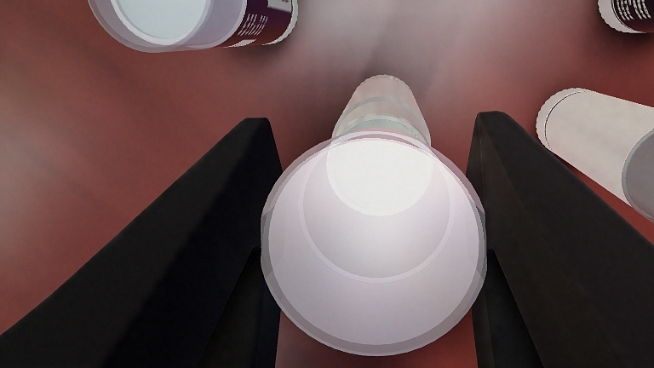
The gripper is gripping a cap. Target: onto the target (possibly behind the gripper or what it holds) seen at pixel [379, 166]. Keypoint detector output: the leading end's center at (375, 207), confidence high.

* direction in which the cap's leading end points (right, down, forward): [0.12, -0.13, 0.98]

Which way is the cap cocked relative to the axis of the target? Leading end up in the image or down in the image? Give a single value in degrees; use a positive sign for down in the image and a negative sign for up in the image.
9.3

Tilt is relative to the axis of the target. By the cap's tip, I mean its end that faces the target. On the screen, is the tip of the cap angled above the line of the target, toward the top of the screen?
No
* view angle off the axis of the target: 14.9 degrees

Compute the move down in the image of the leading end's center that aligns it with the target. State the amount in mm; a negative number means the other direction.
0

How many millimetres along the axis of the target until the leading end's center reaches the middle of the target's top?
Can't tell exactly from nearly end-on: probably 20 to 31 mm. A look from the side would help.
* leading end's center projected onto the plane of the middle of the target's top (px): (378, 165)
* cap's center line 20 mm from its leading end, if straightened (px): (371, 264)
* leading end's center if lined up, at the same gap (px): (376, 209)
